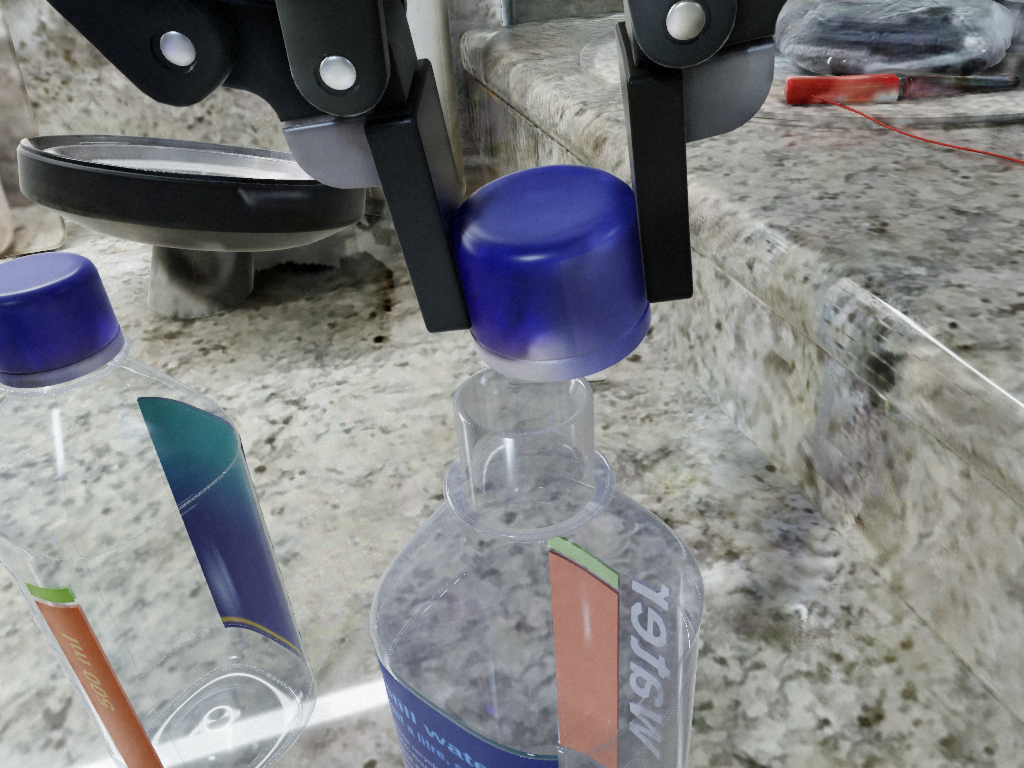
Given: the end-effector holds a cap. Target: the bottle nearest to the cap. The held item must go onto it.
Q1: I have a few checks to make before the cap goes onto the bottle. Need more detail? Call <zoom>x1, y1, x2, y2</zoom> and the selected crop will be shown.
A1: <zoom>300, 100, 750, 550</zoom>
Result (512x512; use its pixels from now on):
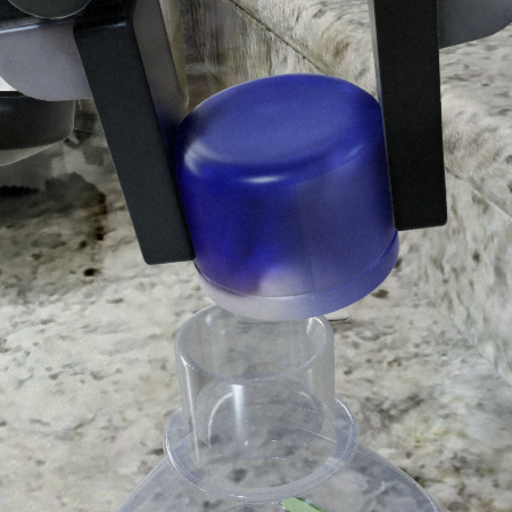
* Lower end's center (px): (296, 254)
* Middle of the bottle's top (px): (253, 337)
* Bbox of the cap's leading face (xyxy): [197, 196, 399, 322]
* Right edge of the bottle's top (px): (334, 332)
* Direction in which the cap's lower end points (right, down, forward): [0.18, 0.74, 0.64]
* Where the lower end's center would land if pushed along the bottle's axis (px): (299, 328)
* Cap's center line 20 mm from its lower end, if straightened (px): (291, 128)
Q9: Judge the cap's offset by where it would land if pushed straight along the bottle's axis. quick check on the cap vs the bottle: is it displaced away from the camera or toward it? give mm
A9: away from the camera, 1.9 mm
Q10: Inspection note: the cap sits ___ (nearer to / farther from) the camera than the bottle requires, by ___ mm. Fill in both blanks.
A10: Farther from, 1.9 mm
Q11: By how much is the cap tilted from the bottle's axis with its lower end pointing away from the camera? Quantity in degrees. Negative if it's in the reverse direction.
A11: 8
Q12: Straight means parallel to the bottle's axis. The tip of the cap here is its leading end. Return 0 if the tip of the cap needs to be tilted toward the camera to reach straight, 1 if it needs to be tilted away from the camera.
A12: 0
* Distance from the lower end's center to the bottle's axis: 7.6 mm
